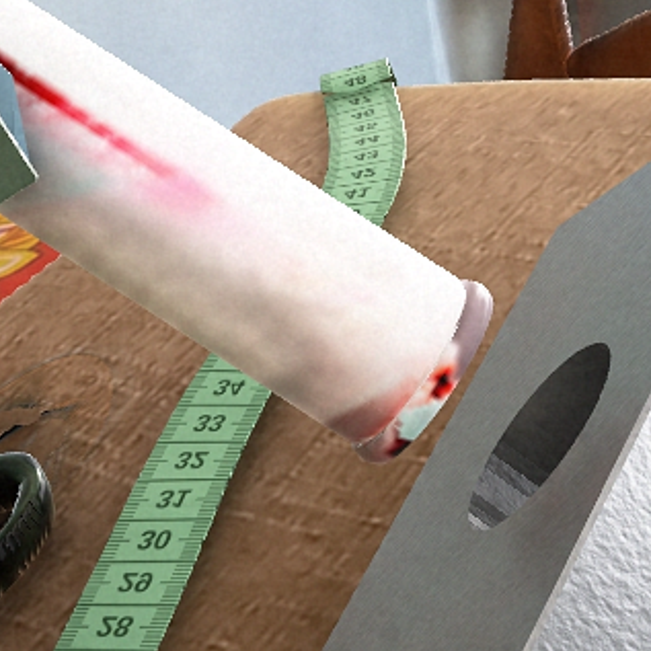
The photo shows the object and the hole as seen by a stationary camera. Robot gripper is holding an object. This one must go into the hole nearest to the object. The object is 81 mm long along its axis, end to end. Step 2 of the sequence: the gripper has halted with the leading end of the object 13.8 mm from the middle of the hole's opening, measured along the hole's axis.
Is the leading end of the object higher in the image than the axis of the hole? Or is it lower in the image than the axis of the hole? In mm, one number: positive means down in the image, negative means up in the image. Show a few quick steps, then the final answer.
Leading end at (431, 379), hole at (537, 435)
Gap along the axis ≈ 13.8 mm
Pushed straight in, it lands at (527, 448)
Its miss has a component of 15.6 px down in the image
Scale that way ≈ 8.8 px/mm
Offset = 15.6 / 8.8 = 1.8 mm
Answer: 1.8

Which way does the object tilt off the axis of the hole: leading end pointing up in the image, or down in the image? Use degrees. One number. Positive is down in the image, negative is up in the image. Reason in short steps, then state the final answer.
Leading end at (431, 379)
50 mm back along its center line: (56, 123)
If it were straight, that would be at (62, 114)
The difference has a component of 10.9 px down in the image
At about 9.31 px/mm, that's 10.9 / 9.31 = 1.2 mm
Its tail end leans asin(1.2 / 50) = 1° that way, so its leading end points up in the image
Answer: -1

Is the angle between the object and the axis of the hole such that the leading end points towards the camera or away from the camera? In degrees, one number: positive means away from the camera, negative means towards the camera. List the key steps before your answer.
If it were straight, the object would be seen about 78° from end-on
It's seen about 77° from end-on
Its tail end leans 78 - 77 = 1° towards the camera, so its leading end points away from the camera
Answer: 1
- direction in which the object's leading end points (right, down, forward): [0.82, 0.55, 0.17]
